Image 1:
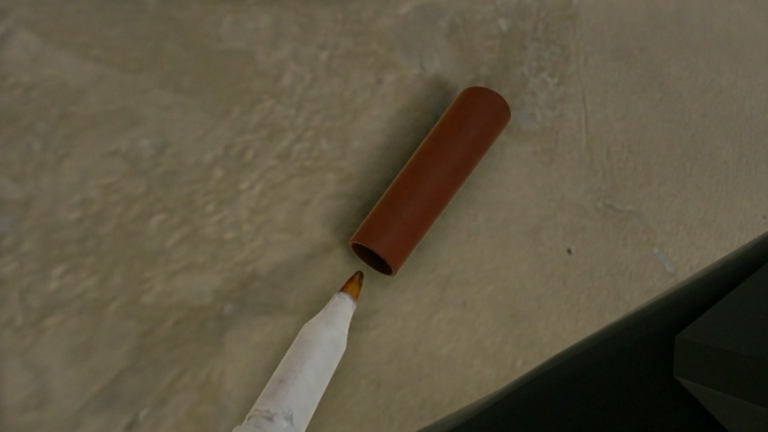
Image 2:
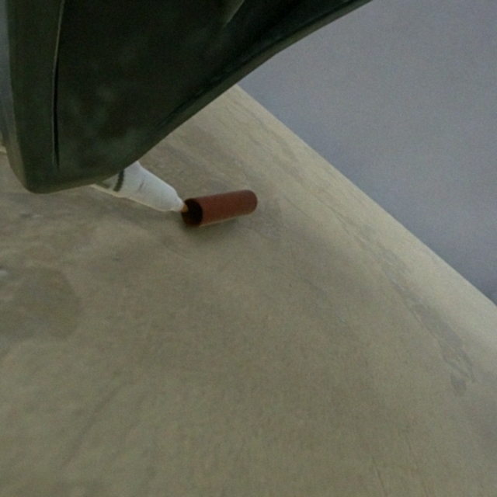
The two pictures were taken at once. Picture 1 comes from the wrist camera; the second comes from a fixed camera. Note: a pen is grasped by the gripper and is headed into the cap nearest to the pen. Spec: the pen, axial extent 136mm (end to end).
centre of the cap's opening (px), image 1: (371, 258)
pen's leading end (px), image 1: (361, 272)
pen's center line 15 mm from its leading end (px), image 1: (326, 333)
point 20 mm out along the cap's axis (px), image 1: (306, 346)
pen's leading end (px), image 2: (186, 209)
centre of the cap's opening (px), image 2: (192, 213)
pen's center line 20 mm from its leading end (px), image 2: (158, 194)
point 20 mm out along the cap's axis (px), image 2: (151, 221)
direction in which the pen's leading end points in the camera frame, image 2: [0.21, 0.09, 0.97]
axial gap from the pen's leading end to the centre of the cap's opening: 3.7 mm
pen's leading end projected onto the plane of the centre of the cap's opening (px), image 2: (193, 208)
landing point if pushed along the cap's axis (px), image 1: (372, 256)
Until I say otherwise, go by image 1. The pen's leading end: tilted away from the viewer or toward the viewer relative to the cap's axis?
away
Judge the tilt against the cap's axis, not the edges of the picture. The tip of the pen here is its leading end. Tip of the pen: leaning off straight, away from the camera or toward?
Away
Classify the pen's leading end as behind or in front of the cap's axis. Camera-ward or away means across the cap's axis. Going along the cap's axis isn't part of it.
in front
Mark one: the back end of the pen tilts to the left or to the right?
right
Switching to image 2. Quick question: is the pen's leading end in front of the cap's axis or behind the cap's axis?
in front
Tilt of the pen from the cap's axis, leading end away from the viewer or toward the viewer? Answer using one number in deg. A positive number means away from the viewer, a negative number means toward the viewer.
19
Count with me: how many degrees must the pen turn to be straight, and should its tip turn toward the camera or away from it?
19 degrees, toward the camera.
